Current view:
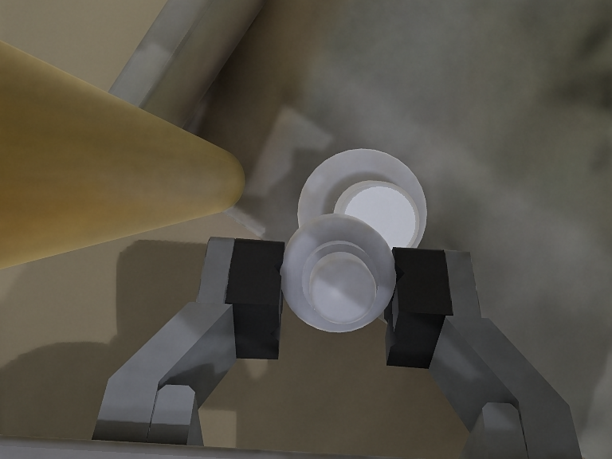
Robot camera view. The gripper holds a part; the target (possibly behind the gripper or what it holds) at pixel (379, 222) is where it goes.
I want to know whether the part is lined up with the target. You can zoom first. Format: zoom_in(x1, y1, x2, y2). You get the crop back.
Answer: zoom_in(240, 130, 490, 380)
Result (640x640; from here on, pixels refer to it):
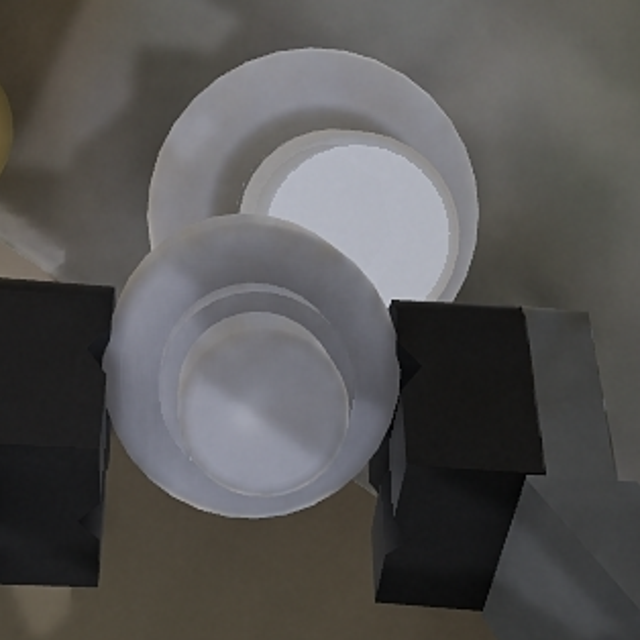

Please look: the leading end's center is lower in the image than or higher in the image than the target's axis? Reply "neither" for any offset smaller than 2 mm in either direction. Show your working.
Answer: Leading end at [244, 347], target at [357, 237]
Gap along the axis ≈ 2.7 mm
Pushed straight on, it lands at [243, 343]
Its miss has a component of 106.5 px down in the image
Scale that way ≈ 12.07 px/mm
Offset = 106.5 / 12.07 = 8.8 mm
So: Lower

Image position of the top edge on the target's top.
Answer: [358, 137]

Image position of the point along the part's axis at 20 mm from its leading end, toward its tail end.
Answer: [254, 382]

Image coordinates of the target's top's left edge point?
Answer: [257, 237]

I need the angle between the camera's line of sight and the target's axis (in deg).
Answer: 6°

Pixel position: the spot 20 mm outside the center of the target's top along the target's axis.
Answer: [385, 252]

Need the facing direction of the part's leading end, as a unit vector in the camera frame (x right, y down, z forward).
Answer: [0.01, -0.07, 1.00]

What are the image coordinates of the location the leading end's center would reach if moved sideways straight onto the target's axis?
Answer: [360, 239]

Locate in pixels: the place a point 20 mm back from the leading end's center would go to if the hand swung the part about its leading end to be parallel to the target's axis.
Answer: [253, 381]
